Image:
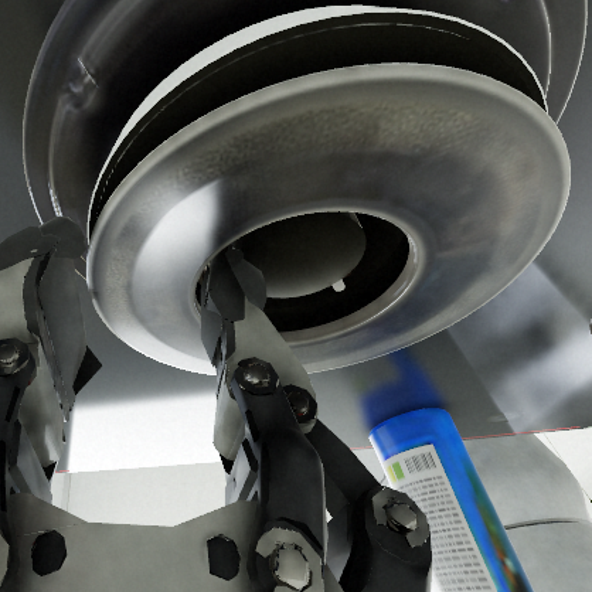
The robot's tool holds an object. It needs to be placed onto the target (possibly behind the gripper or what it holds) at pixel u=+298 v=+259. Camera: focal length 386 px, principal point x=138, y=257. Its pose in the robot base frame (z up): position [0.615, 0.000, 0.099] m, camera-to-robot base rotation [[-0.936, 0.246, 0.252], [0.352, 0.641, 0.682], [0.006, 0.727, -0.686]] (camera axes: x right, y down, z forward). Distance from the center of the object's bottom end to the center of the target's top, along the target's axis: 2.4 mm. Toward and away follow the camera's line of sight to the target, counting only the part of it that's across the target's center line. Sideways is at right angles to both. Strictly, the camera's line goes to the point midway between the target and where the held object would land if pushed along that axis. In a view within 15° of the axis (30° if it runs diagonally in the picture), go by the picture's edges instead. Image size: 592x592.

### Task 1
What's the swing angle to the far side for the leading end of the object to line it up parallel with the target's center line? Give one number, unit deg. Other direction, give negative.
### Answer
1
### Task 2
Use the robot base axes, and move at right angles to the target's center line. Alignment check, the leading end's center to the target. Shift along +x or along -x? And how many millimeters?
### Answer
2.1 mm -x
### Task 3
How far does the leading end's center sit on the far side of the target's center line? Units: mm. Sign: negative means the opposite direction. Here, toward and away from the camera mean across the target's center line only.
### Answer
6.2
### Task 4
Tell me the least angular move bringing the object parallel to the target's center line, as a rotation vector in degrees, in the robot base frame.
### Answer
[1, -1, 0]
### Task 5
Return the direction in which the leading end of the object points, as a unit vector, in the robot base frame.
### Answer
[-0.02, -0.02, -1.00]
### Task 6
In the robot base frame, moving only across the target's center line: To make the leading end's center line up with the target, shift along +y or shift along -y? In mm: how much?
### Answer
6.5 mm -y
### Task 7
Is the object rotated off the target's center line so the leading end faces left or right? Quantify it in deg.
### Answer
1 degree right
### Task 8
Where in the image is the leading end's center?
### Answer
x=295, y=279
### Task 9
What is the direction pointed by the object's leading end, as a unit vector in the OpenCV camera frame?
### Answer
[0.00, -0.74, 0.67]
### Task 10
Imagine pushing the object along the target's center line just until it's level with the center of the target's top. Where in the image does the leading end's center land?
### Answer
x=293, y=274
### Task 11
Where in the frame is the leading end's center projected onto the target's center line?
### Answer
x=300, y=265
